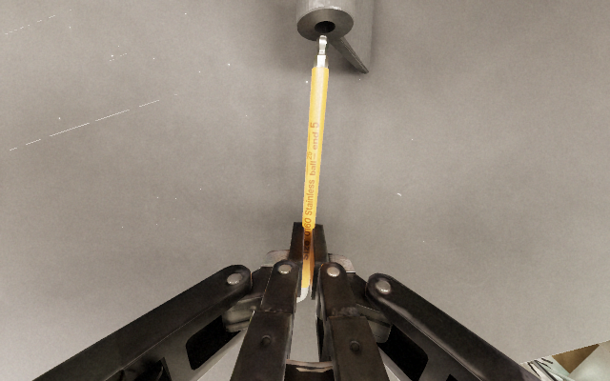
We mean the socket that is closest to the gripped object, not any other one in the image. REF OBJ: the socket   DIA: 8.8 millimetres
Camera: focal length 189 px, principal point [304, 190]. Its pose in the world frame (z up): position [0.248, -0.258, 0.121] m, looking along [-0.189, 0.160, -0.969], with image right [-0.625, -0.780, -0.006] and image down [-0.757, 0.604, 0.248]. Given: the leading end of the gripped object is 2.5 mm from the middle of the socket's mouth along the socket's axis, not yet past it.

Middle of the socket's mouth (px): [324, 27]
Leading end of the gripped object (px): [323, 37]
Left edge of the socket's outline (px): [314, 28]
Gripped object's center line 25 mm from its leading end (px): [318, 101]
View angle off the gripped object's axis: 72°
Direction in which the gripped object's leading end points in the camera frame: [0.06, -0.93, -0.36]
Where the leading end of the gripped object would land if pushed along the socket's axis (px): [323, 30]
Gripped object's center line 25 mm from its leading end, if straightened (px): [322, 100]
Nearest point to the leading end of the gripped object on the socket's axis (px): [324, 34]
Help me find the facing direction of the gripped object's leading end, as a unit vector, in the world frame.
[0.74, -0.67, 0.12]
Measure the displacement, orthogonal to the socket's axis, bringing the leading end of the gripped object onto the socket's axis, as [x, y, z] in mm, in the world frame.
[-0.3, -0.4, 2.0]
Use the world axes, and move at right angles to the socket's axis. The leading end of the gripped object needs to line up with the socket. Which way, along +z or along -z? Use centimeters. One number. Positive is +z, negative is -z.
0.20
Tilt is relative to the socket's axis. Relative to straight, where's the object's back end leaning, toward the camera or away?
It's leaning away from the camera.
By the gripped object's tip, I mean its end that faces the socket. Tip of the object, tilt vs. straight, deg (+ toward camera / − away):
7°
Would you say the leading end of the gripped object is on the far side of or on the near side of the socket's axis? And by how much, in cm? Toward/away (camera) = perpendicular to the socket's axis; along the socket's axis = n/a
Far side, 0.20 cm
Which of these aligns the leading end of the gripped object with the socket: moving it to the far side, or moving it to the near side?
Near side
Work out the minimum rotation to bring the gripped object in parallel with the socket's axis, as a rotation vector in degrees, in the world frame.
[4, 6, 4]
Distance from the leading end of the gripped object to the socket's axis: 0.21 cm
